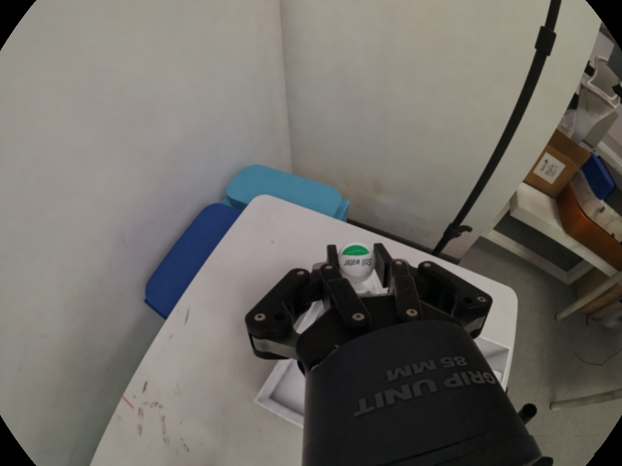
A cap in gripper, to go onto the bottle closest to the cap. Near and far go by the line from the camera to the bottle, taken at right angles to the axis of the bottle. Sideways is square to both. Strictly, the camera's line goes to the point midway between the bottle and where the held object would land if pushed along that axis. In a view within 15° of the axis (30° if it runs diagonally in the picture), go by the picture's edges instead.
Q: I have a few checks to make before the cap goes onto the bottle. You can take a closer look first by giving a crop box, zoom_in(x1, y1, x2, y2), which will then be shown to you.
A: zoom_in(300, 210, 400, 310)
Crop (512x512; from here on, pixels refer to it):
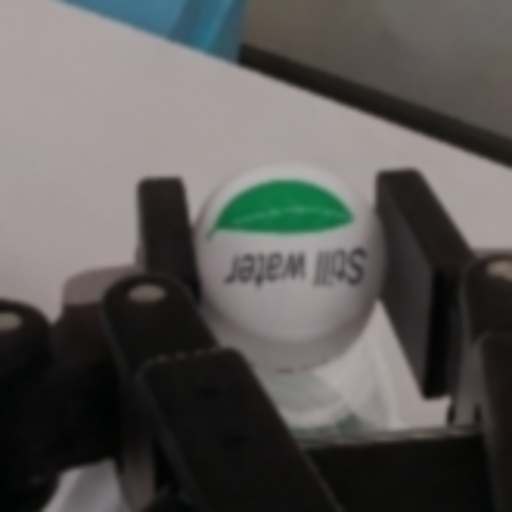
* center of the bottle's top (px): [313, 304]
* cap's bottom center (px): [279, 283]
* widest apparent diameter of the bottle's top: 148 px
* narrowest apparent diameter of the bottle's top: 132 px
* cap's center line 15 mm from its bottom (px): [289, 249]
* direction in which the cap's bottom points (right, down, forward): [0.06, 0.48, 0.88]
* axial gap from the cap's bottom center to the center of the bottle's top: 4.2 mm
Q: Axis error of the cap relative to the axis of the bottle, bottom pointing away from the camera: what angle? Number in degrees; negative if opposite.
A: 6
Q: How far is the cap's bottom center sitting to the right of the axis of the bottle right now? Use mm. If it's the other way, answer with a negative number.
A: -6.5
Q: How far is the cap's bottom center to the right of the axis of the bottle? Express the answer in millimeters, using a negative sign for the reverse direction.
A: -6.5
